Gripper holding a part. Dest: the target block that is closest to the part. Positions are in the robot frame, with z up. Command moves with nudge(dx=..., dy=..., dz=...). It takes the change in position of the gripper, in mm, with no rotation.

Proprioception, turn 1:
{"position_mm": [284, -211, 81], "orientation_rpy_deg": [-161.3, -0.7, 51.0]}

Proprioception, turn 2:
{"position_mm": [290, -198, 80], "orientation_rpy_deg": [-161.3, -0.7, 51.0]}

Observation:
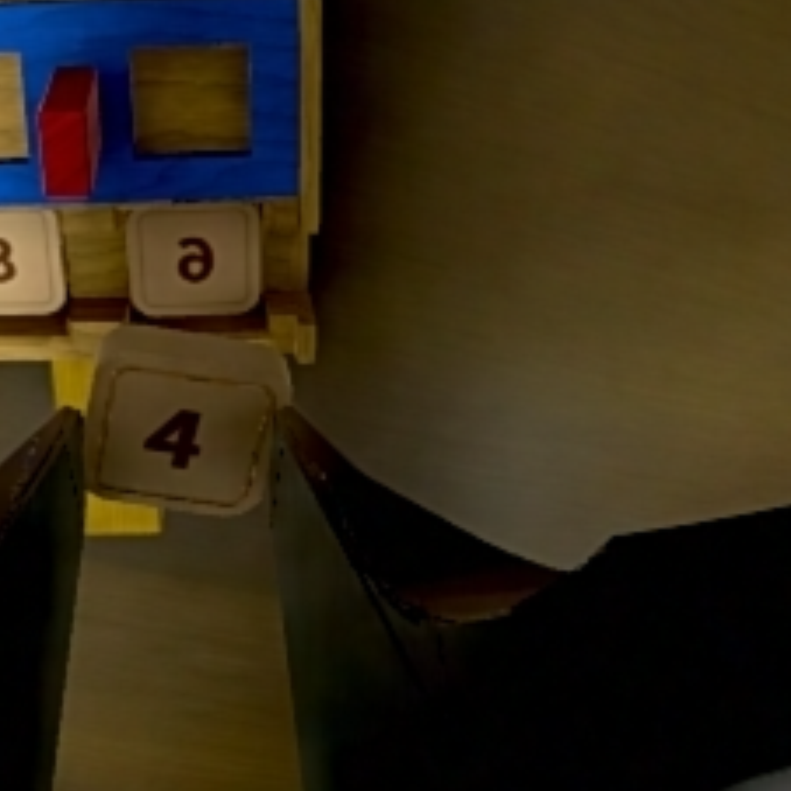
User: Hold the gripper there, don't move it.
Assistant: nudge(dx=0, dy=0, dz=0)
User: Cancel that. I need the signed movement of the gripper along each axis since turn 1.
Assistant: [6, 13, -1]
